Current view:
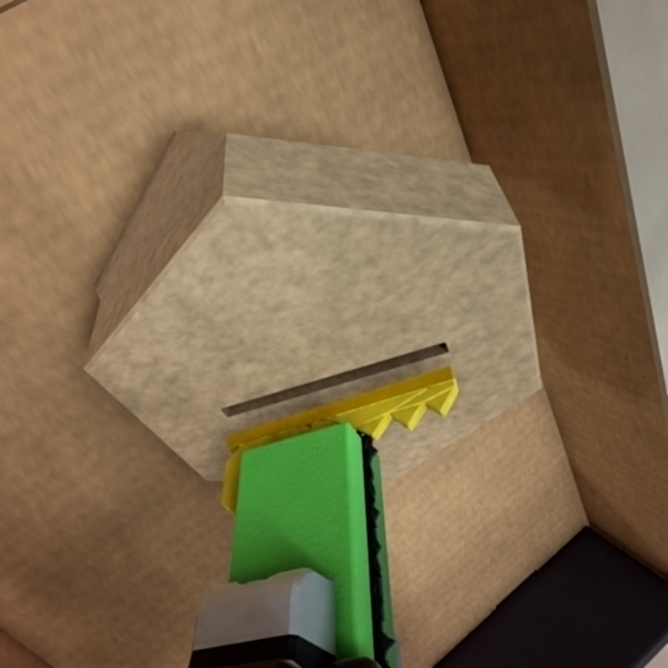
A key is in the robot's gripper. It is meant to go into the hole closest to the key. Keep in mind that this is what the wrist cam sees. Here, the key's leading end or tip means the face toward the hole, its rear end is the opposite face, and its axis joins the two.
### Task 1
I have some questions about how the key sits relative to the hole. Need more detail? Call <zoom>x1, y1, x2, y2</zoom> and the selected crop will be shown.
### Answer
<zoom>180, 220, 540, 580</zoom>
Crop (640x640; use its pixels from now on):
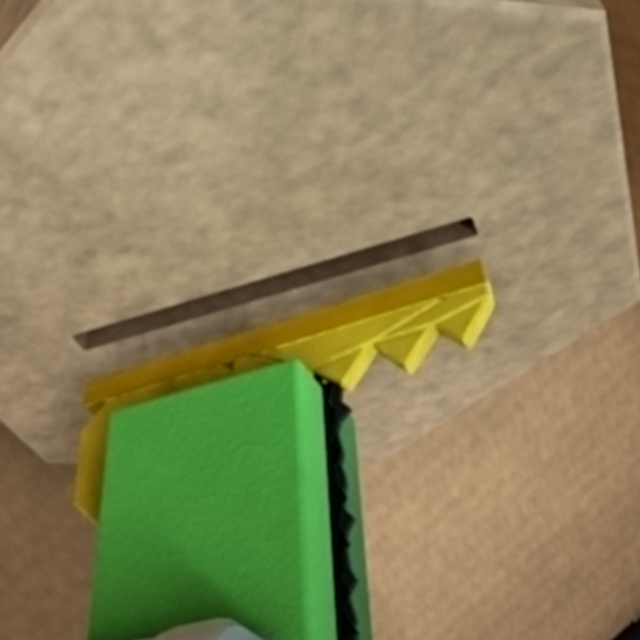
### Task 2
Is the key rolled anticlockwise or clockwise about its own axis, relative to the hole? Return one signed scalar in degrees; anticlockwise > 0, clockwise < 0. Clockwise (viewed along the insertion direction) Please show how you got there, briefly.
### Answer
Across its leading end, its midline runs from (90, 387) to (484, 264)
Matched to the hole, that would run from (79, 375) to (490, 279)
So it's rolled about 6° anticlockwise
Answer: 6
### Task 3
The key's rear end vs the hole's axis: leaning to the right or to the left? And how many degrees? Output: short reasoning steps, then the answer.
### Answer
Leading end at (275, 329)
10 mm back along its center line: (278, 404)
If it were straight, that would be at (284, 404)
The difference has a component of 6.1 px to the left
At about 9.24 px/mm, that's 6.1 / 9.24 = 0.7 mm
Its rear end leans asin(0.7 / 10) = 4° that way, so its leading end points to the right
Answer: left, 4°
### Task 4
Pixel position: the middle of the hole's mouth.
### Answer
(269, 286)
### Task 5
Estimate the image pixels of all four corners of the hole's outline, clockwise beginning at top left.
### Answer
(70, 335), (472, 216), (478, 235), (84, 351)
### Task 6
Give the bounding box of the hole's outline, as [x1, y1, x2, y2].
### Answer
[70, 216, 478, 351]
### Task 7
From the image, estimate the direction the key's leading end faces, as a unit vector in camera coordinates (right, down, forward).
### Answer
[-0.03, -0.73, 0.69]
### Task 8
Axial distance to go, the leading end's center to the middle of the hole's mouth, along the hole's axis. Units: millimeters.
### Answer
6.7 mm
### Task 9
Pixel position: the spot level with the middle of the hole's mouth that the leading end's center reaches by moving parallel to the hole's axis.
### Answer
(269, 284)
